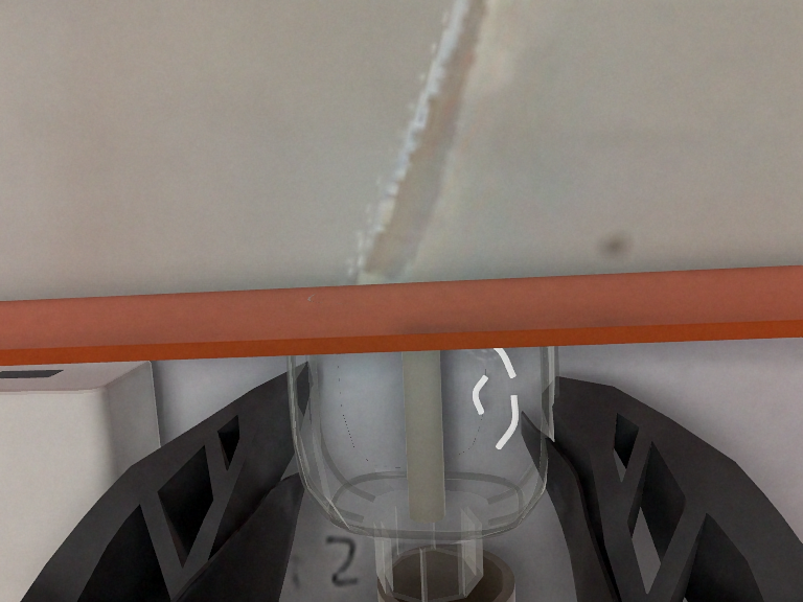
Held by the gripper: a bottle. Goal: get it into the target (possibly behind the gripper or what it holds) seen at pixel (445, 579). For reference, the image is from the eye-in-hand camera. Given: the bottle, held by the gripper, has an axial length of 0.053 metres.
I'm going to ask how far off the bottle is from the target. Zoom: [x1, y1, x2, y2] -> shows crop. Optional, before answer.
[220, 232, 590, 602]
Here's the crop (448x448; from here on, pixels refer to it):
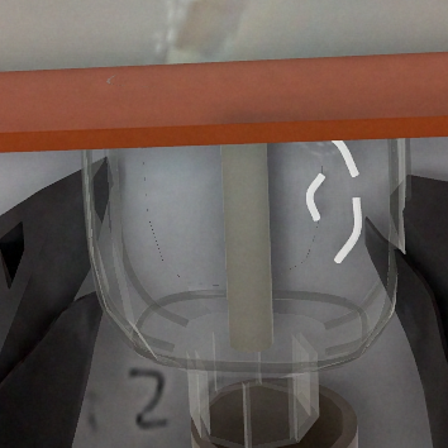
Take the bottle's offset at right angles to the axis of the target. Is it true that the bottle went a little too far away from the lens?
Yes
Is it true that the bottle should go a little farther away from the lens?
No
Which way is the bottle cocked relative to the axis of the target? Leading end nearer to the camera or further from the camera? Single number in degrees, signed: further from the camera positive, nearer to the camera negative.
-1
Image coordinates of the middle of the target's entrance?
[273, 420]
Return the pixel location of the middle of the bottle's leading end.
[253, 414]
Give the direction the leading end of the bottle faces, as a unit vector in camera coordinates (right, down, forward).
[0.04, 0.99, 0.16]
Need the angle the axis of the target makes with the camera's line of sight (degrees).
58°
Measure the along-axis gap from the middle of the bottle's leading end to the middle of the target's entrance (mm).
0 mm
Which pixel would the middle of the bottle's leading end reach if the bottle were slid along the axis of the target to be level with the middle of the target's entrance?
[253, 415]
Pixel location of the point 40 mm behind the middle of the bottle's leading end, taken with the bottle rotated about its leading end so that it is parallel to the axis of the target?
[242, 161]
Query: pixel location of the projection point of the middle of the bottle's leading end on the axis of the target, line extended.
[273, 419]
